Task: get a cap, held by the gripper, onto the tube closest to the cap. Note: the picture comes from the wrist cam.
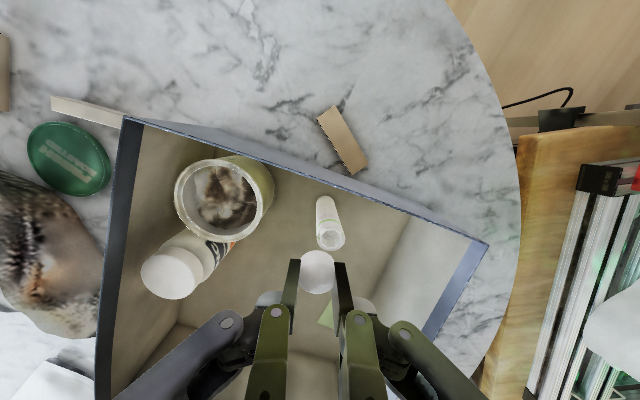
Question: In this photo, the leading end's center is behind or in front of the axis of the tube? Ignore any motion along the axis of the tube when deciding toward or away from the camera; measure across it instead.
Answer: Behind
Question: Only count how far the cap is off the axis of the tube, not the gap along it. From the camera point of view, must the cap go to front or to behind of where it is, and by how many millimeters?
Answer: To front, 2.3 mm
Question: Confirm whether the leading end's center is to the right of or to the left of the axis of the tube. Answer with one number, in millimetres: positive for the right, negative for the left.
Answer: -12.1
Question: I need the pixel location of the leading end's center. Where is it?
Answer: [316, 265]
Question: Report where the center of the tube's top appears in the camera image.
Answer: [330, 238]
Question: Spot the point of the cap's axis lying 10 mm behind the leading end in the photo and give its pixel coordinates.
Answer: [317, 275]
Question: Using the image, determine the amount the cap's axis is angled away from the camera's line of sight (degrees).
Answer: 34
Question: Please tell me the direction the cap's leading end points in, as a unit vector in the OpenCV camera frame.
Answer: [-0.03, -0.27, 0.96]
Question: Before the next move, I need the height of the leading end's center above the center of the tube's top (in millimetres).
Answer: 32.2
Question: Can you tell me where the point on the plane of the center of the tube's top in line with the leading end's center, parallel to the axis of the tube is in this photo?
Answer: [316, 242]
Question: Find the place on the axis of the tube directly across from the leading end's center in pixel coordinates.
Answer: [334, 261]
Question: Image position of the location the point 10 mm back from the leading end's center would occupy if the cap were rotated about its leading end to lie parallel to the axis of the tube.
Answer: [316, 275]
